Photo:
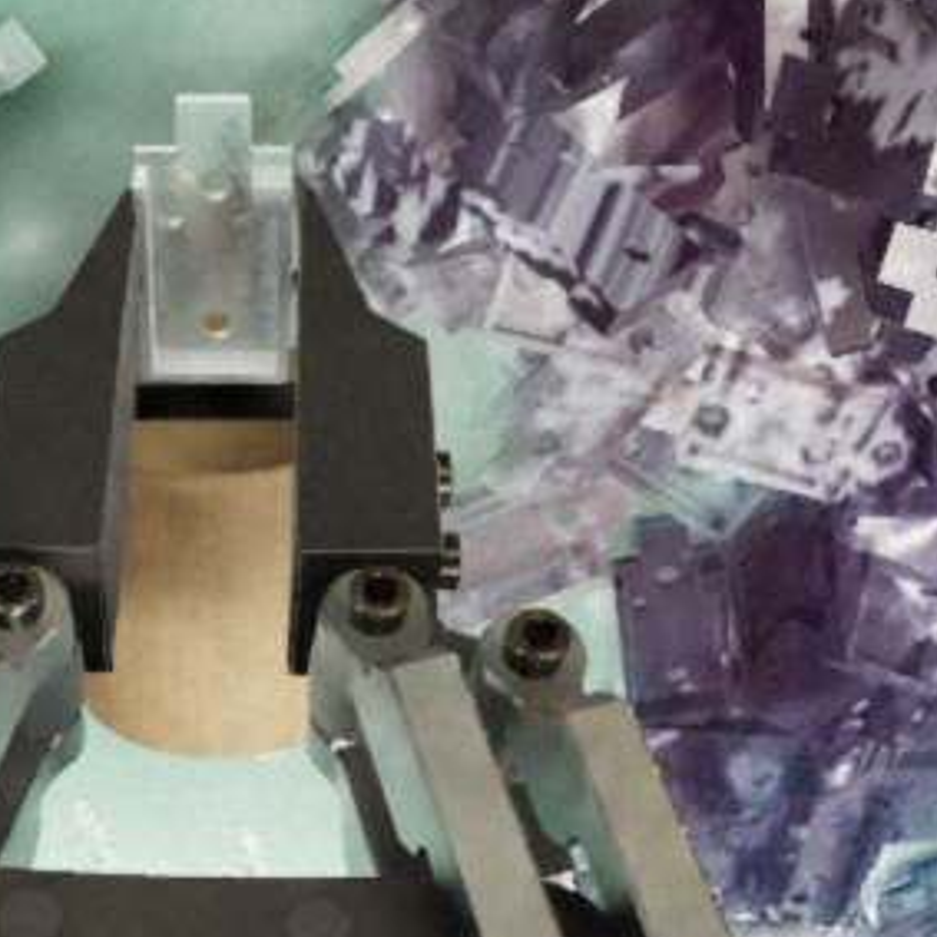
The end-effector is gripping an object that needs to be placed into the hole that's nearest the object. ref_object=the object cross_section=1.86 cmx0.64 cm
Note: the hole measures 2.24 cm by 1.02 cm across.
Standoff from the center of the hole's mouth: 4.5 mm
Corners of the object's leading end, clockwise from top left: [145, 350], [288, 352], [287, 384], [141, 381]
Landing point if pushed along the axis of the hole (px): [216, 399]
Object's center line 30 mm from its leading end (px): [213, 167]
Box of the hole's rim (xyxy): [128, 384, 305, 418]

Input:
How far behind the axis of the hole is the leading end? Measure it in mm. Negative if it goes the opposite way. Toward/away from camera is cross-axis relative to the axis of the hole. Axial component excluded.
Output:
0.7

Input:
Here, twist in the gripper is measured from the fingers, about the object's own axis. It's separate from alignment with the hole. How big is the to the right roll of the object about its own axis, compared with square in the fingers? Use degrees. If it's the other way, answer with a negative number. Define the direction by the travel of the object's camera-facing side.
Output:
-1.5
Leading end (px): [215, 367]

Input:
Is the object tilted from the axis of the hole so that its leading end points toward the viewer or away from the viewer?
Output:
Away

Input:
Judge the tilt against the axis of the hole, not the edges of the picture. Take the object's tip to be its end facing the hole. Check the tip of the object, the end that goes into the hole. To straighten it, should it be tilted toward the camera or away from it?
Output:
Toward the camera
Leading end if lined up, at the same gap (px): [217, 369]
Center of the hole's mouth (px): [218, 401]
